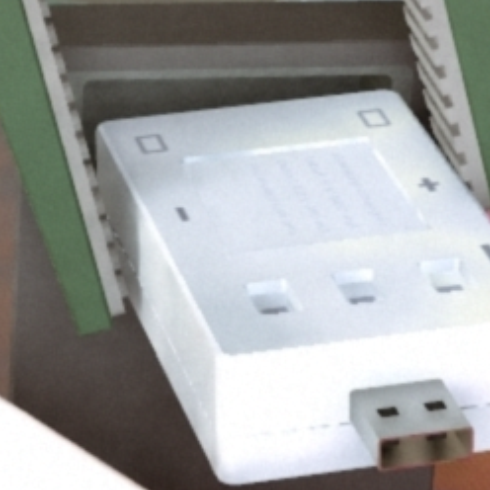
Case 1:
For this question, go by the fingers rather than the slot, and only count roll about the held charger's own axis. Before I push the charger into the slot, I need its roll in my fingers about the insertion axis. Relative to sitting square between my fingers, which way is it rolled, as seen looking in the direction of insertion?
Clockwise
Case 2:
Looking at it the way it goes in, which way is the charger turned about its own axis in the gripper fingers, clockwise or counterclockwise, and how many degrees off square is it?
13° clockwise
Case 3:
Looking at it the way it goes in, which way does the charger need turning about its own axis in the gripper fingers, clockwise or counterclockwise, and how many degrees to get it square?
13° counterclockwise
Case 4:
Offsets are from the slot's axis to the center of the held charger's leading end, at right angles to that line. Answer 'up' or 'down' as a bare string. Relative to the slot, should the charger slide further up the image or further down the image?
up
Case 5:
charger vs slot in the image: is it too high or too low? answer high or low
low
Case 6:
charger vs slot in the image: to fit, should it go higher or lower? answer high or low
high
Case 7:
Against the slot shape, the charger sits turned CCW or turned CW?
CCW
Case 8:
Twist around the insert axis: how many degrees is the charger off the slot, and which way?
5°, counterclockwise
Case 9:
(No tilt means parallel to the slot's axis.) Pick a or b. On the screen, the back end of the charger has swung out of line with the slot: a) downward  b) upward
a
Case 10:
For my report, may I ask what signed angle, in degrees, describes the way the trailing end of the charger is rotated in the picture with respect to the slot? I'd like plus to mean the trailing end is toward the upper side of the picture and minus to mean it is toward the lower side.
-5°
